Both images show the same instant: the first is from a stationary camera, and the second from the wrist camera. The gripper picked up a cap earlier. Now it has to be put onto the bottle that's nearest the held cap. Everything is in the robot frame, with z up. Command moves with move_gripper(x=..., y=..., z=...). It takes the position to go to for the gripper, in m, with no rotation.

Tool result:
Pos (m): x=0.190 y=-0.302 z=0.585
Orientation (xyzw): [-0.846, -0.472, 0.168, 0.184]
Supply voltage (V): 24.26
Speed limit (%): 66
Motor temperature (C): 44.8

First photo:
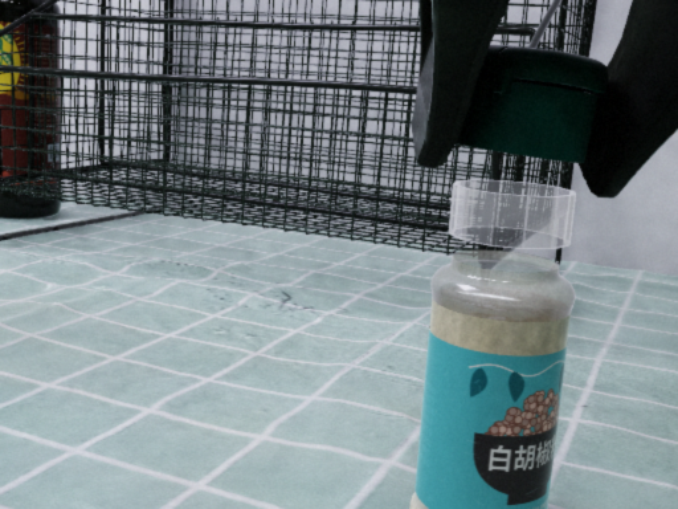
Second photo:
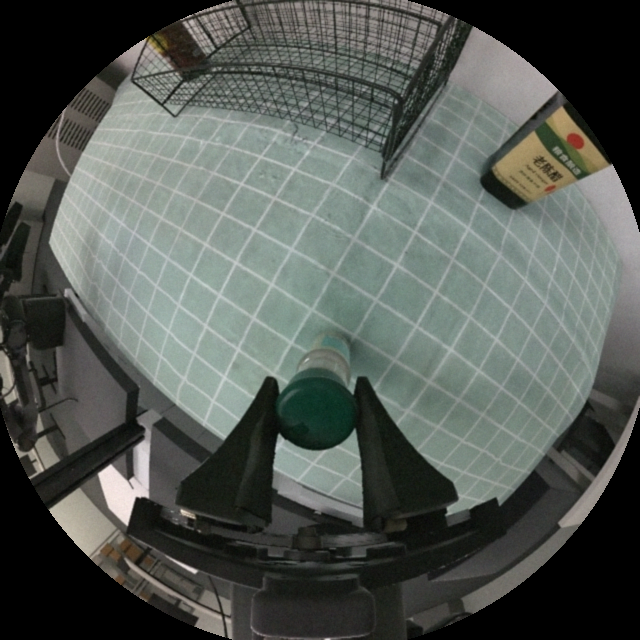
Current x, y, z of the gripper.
x=0.190 y=-0.302 z=0.585

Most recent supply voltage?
24.26 V

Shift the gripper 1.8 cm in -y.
move_gripper(x=0.190, y=-0.320, z=0.585)
